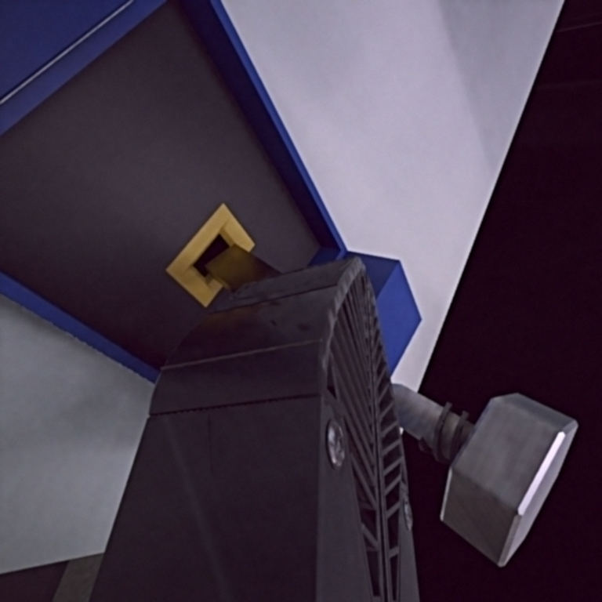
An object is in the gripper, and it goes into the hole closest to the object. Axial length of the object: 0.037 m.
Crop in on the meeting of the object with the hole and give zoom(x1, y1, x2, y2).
zoom(160, 190, 290, 320)
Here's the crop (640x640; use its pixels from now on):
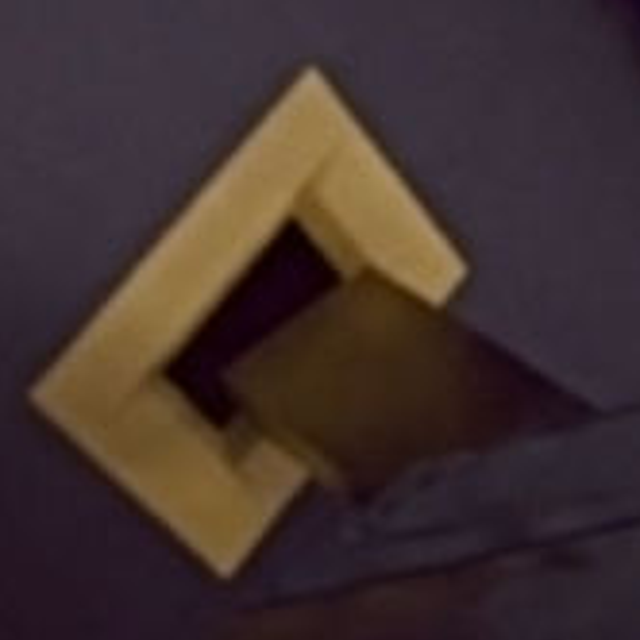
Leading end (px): (310, 345)
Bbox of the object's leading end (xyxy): [217, 263, 398, 428]

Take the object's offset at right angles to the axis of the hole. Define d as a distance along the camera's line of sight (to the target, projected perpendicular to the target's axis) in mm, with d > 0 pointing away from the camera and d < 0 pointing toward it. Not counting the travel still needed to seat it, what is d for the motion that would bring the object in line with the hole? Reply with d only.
-2.1

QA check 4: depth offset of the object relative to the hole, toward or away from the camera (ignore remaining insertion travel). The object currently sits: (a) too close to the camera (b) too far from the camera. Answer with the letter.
b

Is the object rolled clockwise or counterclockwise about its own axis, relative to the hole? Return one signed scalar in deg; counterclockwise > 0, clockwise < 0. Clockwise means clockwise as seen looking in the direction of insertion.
-9

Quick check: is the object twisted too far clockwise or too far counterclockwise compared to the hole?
clockwise

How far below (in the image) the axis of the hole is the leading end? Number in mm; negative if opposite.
0.4
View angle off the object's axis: 34°

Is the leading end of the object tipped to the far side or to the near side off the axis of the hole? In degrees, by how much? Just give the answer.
Far side, 4°

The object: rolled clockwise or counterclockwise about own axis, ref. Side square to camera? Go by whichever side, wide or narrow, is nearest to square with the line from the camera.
Clockwise
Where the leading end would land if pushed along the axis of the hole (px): (296, 341)
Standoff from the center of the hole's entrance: 1.4 mm
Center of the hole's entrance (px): (269, 327)

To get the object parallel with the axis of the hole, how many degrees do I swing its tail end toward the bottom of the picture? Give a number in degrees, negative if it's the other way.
-11

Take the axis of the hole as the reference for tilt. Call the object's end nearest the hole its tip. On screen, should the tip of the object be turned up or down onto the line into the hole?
down
